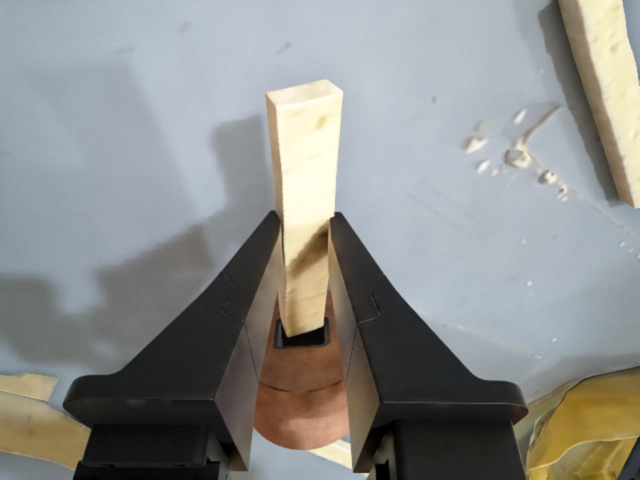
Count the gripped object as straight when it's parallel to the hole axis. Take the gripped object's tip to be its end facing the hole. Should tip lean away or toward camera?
toward

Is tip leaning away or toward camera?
away

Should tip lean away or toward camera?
toward

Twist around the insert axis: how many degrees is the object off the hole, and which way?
18.3°, counterclockwise

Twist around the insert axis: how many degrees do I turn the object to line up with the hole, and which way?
18.3°, clockwise

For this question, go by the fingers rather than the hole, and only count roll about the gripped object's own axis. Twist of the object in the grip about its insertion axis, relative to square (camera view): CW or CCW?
CCW

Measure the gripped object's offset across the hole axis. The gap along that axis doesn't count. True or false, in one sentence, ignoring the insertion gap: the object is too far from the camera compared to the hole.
True, it is too far from the camera.

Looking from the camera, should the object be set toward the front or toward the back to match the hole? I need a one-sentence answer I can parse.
It should be set toward the front.

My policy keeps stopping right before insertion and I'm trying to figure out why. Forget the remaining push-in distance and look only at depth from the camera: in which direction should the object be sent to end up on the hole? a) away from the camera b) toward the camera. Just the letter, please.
b
